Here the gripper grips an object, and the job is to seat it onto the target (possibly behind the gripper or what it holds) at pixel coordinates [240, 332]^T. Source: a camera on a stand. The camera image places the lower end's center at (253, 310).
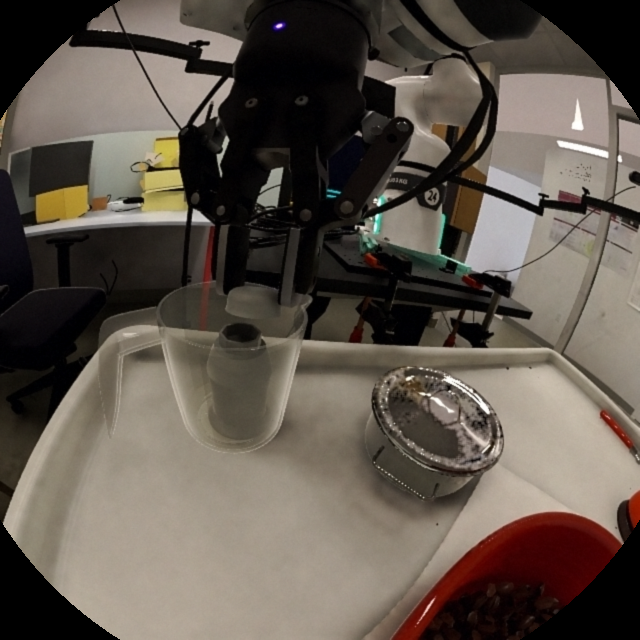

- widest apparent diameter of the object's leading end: 57 px
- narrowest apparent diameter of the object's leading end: 15 px
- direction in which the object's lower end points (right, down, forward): [-0.15, 0.95, 0.26]
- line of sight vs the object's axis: 75°
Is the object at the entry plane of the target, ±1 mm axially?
no
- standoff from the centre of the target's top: 15 mm
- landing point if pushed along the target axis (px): (251, 334)
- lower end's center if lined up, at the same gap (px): (241, 308)
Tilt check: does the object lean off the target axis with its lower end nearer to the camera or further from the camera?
nearer
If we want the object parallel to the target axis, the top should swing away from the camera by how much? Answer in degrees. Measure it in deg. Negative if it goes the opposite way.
-11
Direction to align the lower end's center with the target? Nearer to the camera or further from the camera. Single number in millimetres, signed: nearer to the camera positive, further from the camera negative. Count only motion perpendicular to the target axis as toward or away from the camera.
-2
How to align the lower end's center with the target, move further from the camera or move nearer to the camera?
further
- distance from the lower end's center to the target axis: 7 mm
